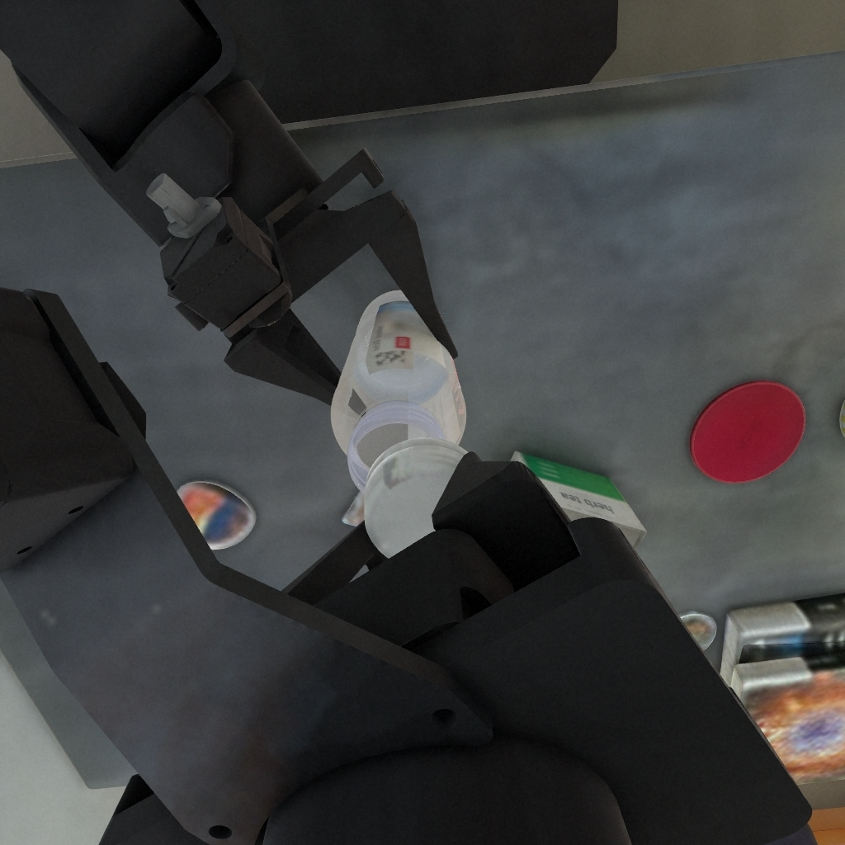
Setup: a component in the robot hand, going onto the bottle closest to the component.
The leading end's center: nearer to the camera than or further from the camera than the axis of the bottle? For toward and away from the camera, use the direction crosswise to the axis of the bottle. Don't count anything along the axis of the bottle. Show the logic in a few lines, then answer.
Leading end at x=425, y=488, bottle at x=397, y=465
Gap along the axis ≈ 4.0 mm
Pushed straight on, it lands at x=424, y=483
Its miss has a component of 18.4 px further from the camera
Scale that way ≈ 2.44 px/mm
Offset = 18.4 / 2.44 = 7.5 mm
Final answer: further
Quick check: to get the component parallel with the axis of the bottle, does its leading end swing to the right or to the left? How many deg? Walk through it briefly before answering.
Leading end at x=425, y=488
20 mm back along its center line: x=426, y=522
If it were straight, that would be at x=427, y=522
The difference has a component of 0.3 px to the left
At about 3.15 px/mm, that's 0.3 / 3.15 = 0.1 mm
Its rear end leans asin(0.1 / 20) = 0° that way
Final answer: 0°
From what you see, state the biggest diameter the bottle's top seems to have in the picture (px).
98 px
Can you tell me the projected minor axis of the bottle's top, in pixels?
85 px
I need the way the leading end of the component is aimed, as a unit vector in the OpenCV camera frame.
[-0.02, -0.41, 0.91]
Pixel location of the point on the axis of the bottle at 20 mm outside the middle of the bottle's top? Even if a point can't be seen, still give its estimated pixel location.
x=396, y=495
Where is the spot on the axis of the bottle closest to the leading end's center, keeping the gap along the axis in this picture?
x=397, y=470
